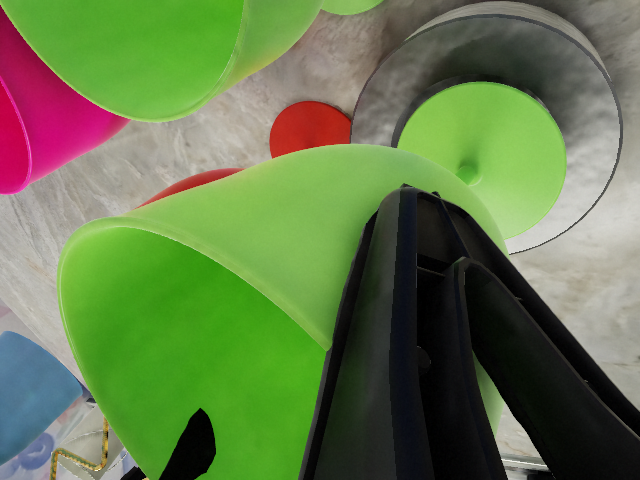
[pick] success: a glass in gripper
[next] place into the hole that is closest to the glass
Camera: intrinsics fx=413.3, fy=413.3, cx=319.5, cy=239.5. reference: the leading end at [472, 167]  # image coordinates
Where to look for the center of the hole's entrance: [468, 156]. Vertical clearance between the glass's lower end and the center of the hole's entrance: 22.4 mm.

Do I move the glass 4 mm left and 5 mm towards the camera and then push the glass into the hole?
No. That move goes the wrong way. Tilt the glass's rear end 10° right and 6° away from the camera, pivoting on its leading end. Move the glass 4 mm left and 5 mm away from the camera. Then push it straight in.

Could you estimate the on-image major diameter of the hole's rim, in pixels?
169 px

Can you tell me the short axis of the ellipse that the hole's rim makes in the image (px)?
149 px

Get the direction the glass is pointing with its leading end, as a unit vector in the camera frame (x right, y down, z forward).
[0.54, -0.41, 0.73]

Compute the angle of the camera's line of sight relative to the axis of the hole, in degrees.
24°

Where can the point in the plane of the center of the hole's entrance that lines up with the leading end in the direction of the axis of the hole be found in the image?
[478, 148]

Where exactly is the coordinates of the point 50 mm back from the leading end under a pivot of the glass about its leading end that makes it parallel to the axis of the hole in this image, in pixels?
[456, 225]

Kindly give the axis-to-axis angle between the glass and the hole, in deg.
12°
